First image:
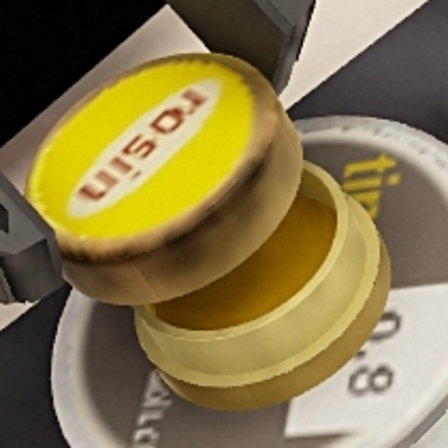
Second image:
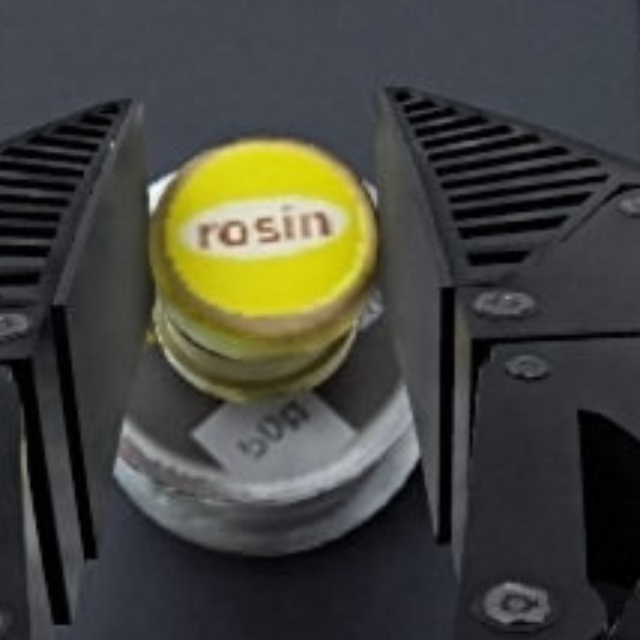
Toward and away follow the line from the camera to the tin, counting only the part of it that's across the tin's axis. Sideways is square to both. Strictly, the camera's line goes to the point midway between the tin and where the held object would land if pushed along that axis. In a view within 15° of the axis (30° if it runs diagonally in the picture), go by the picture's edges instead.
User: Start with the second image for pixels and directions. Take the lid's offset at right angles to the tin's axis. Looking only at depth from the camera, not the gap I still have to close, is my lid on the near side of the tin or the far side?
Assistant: It's on the near side.
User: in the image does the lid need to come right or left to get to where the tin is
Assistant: left
